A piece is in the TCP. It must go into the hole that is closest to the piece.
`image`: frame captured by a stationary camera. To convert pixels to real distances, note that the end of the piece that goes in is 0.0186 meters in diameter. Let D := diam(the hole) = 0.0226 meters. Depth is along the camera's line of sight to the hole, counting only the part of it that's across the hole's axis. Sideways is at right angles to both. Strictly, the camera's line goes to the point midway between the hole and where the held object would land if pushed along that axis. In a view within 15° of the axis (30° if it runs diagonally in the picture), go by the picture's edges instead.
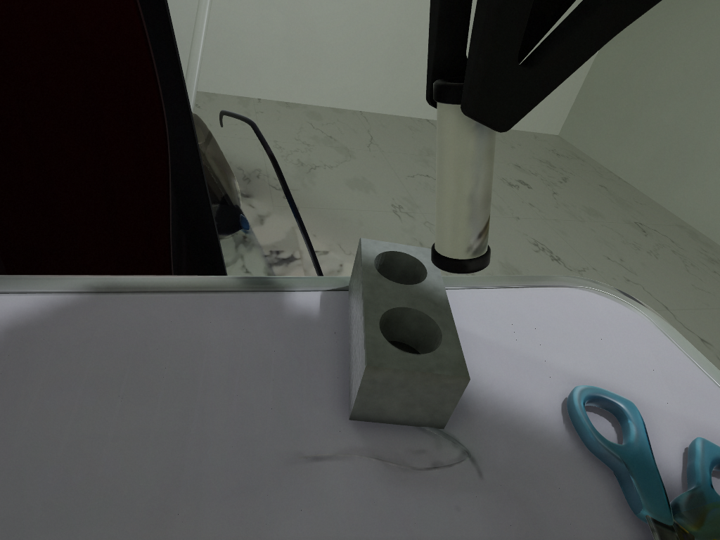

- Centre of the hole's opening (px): (410, 329)
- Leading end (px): (460, 260)
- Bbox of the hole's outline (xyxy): [379, 307, 442, 354]
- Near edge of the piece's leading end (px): (454, 274)
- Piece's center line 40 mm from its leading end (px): (467, 134)
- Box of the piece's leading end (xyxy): [431, 247, 489, 275]
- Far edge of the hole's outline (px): (418, 310)
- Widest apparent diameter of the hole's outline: 65 px
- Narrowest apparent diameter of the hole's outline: 43 px
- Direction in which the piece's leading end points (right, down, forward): [0.06, 0.87, 0.49]
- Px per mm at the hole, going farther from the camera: 1.9
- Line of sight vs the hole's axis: 48.7°
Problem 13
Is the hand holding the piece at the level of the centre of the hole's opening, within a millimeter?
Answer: No
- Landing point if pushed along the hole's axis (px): (434, 321)
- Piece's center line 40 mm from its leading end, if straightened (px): (509, 142)
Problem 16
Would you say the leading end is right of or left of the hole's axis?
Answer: Right
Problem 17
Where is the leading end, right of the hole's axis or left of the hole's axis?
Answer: Right
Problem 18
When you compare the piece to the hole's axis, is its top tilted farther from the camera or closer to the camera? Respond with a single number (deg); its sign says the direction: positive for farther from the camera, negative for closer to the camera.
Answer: 2.0
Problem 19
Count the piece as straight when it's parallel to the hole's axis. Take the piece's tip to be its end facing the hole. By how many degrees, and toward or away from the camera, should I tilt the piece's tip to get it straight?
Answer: 2.0 degrees, away from the camera.
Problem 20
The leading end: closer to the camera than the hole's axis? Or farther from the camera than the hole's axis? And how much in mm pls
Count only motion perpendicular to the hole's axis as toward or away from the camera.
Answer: Farther, 9 mm
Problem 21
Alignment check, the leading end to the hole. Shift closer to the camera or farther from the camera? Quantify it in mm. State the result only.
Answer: Closer, 9 mm
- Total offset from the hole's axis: 11 mm
